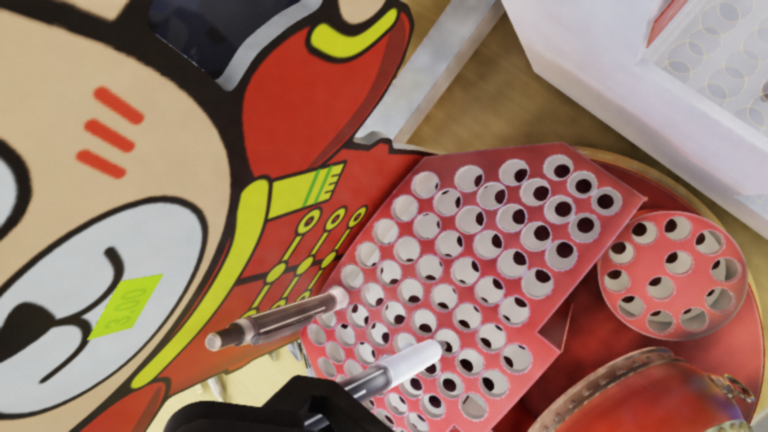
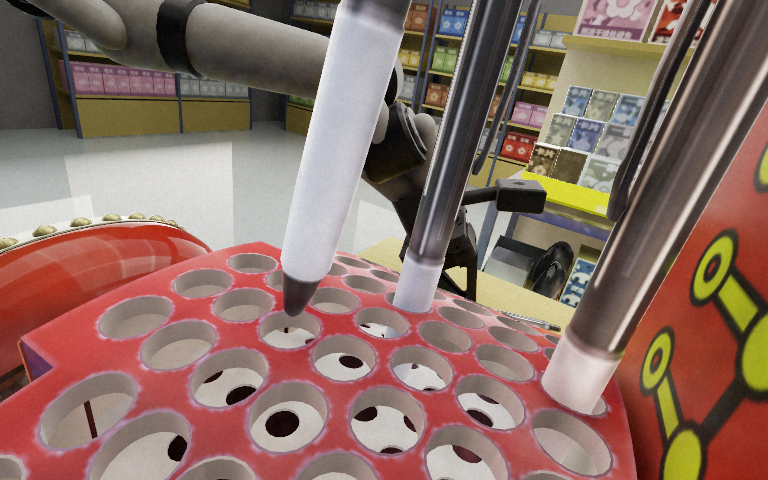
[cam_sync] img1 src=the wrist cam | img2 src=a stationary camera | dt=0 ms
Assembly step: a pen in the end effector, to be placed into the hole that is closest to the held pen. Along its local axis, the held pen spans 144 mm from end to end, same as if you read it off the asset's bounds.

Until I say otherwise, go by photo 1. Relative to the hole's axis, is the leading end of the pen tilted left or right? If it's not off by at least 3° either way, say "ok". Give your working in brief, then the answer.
Leading end at (443, 344)
50 mm back along its center line: (390, 372)
If it were straight, that would be at (408, 380)
The difference has a component of 18.5 px left
At about 2.43 px/mm, that's 18.5 / 2.43 = 7.6 mm
Its tail end leans asin(7.6 / 50) = 9° that way, so its leading end points right
Final answer: right
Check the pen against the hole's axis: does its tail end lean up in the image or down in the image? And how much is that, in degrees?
up, 2°
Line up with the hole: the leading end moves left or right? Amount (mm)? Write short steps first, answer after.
Leading end at (443, 344), hole at (446, 341)
Gap along the axis ≈ 4.4 mm
Pushed straight in, it lands at (446, 341)
Its miss has a component of 0.1 px left
Scale that way ≈ 2.0 px/mm
Offset = 0.1 / 2.0 = 0.0 mm
Final answer: 0.0 mm
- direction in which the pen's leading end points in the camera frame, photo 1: [0.52, 0.01, 0.85]
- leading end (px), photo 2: (292, 313)
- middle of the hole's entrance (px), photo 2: (291, 329)
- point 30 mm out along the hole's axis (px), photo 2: (299, 202)
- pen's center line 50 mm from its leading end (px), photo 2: (356, 73)
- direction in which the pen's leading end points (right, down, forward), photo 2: [-0.31, 0.85, 0.42]
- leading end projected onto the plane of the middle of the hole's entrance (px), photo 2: (291, 329)
